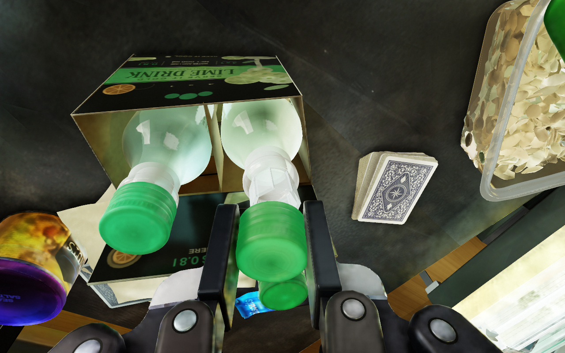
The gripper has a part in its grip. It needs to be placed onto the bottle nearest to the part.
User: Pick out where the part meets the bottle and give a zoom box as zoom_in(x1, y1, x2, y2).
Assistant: zoom_in(210, 170, 320, 280)
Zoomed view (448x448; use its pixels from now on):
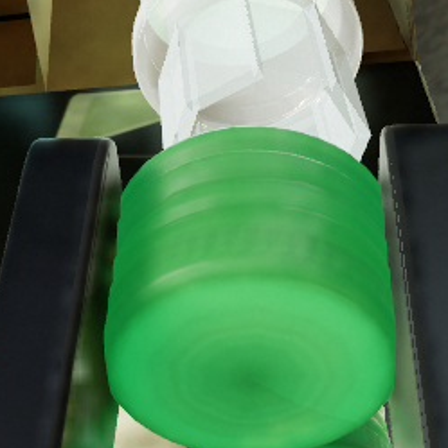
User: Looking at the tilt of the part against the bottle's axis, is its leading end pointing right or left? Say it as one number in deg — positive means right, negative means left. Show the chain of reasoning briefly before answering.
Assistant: Leading end at (253, 216)
10 mm back along its center line: (253, 299)
If it were straight, that would be at (266, 294)
The difference has a component of 14.0 px left
At about 11.59 px/mm, that's 14.0 / 11.59 = 1.2 mm
Its tail end leans asin(1.2 / 10) = 7° that way, so its leading end points right
Answer: 7
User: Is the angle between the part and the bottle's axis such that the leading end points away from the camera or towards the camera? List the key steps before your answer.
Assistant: If it were straight, the part would be seen about 43° from end-on
It's seen about 45° from end-on
Its tail end leans 45 - 43 = 2° away from the camera, so its leading end points towards the camera
Answer: Towards
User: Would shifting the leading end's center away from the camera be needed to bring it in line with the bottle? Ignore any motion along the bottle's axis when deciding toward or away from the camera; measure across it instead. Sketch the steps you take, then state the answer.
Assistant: Leading end at (253, 216), bottle at (267, 150)
Gap along the axis ≈ 7.0 mm
Pushed straight on, it lands at (245, 168)
Its miss has a component of 13.3 px away from the camera
Scale that way ≈ 7.81 px/mm
Offset = 13.3 / 7.81 = 1.7 mm
Answer: No
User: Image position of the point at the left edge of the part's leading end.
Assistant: (121, 229)
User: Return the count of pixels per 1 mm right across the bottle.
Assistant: 10.3
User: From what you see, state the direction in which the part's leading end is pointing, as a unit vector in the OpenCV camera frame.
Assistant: [-0.02, -0.59, 0.81]
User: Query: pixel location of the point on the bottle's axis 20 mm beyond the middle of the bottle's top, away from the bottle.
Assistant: (296, 301)
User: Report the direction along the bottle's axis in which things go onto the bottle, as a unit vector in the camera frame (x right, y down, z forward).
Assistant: [-0.14, -0.55, 0.83]
